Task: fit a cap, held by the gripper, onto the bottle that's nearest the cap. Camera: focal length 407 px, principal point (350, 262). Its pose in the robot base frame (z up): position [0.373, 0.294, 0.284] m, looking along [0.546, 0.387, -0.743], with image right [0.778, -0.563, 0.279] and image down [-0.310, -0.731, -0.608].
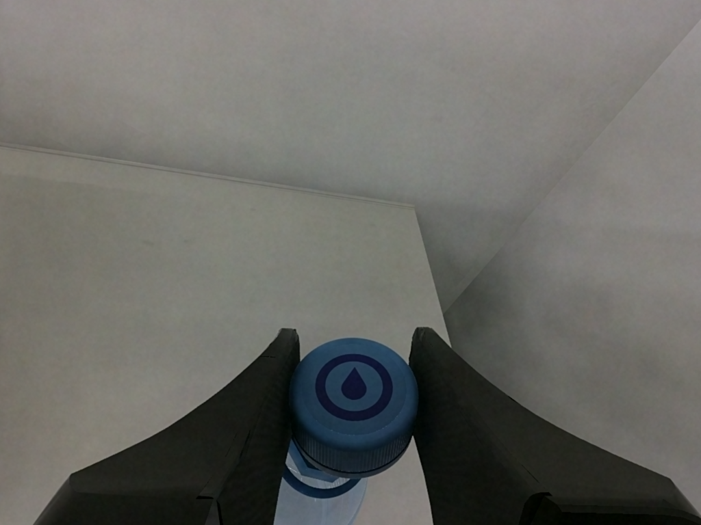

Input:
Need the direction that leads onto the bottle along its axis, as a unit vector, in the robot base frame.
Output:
[0.00, 0.00, -1.00]

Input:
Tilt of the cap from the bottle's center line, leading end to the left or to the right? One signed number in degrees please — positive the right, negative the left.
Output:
+14

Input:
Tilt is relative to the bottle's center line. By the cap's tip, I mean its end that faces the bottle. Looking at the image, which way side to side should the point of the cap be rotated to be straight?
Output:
Left

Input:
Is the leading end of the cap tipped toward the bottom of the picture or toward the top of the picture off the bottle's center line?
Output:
Down

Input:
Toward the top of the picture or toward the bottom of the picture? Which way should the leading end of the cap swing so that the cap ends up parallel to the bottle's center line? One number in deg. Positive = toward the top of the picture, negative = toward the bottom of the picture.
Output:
+11

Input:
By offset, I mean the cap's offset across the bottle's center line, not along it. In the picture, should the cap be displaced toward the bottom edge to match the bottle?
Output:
No

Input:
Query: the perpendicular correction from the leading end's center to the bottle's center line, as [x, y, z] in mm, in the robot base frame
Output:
[2.1, 2.5, 0.0]

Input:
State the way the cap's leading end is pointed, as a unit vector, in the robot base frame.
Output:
[0.09, -0.31, -0.95]

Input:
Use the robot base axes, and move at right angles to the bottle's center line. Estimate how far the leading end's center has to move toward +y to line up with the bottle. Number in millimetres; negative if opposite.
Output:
+2.5

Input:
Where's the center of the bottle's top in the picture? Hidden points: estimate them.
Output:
(331, 429)

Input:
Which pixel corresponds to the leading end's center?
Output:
(352, 415)

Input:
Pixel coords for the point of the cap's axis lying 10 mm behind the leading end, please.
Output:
(353, 393)

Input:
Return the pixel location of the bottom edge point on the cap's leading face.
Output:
(353, 479)

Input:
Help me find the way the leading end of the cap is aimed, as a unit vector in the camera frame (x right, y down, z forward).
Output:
[-0.02, 0.77, 0.63]

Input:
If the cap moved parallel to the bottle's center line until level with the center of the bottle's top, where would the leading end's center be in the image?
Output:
(330, 440)

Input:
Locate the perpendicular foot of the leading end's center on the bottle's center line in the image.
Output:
(353, 402)

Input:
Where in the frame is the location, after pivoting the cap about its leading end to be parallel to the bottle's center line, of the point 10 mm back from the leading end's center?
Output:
(364, 401)

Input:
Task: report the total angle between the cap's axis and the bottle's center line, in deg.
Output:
19
